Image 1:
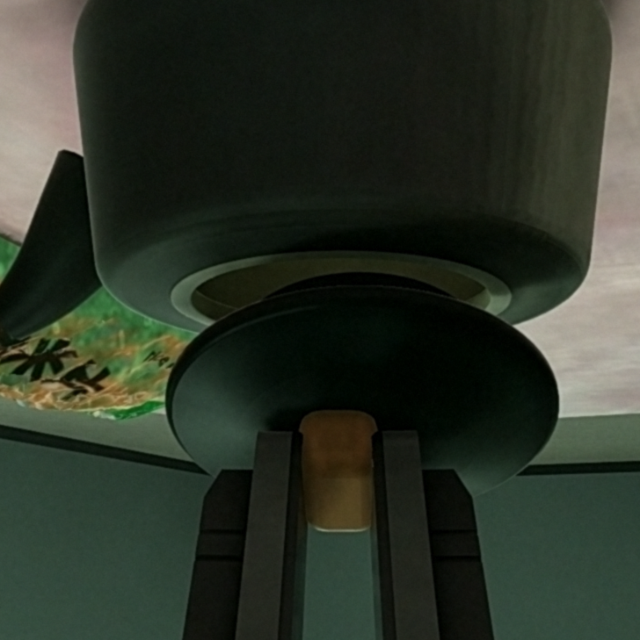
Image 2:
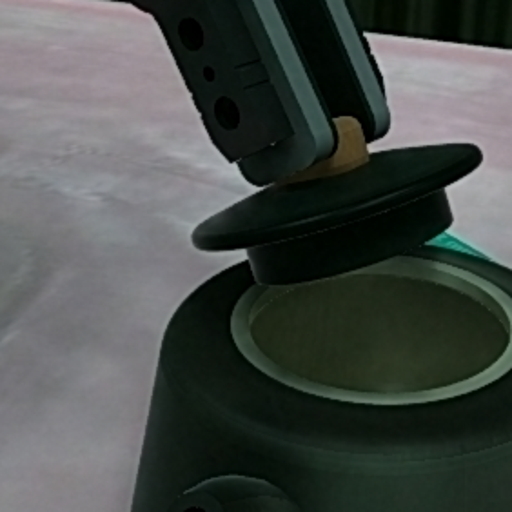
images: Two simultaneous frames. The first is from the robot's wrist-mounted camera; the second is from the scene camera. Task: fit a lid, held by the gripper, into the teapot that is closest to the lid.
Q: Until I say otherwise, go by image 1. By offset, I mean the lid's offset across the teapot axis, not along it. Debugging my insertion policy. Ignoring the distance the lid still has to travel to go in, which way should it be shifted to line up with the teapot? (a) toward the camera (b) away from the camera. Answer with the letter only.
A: b
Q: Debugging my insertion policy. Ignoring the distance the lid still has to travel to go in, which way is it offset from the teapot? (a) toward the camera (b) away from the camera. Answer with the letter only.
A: a
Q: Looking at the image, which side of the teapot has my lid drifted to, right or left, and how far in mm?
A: Right, 3 mm
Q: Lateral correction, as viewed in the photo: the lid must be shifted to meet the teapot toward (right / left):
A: Left
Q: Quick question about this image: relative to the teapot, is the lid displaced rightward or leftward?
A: It's displaced rightward.
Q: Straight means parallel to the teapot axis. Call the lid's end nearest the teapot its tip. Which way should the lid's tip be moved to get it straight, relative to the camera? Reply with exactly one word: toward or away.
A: toward
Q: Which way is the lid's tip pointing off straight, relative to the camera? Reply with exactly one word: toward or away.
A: away
